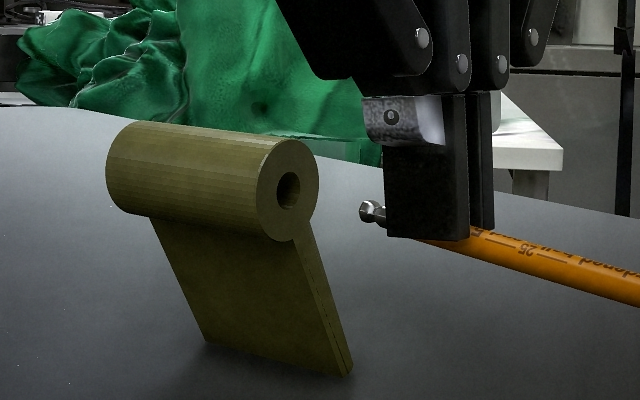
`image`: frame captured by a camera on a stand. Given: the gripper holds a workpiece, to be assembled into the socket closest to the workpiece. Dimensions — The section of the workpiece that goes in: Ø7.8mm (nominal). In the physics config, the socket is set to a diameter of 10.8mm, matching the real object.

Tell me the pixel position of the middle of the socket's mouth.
(288, 190)

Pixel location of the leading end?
(363, 209)

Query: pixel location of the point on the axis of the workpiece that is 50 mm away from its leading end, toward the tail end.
(529, 258)

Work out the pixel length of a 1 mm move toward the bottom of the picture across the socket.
3.6

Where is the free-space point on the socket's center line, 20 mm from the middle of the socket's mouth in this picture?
(347, 199)

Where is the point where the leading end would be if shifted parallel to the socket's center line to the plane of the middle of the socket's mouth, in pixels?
(293, 198)

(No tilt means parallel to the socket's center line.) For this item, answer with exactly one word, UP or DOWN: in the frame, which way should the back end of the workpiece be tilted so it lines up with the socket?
UP

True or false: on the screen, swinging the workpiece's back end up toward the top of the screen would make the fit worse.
False

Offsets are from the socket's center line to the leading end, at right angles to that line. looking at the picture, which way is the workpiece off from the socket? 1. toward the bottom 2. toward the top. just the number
1

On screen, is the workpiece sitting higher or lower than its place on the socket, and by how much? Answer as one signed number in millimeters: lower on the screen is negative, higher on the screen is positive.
-2 mm

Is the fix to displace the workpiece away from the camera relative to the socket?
No

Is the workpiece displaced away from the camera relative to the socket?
Yes
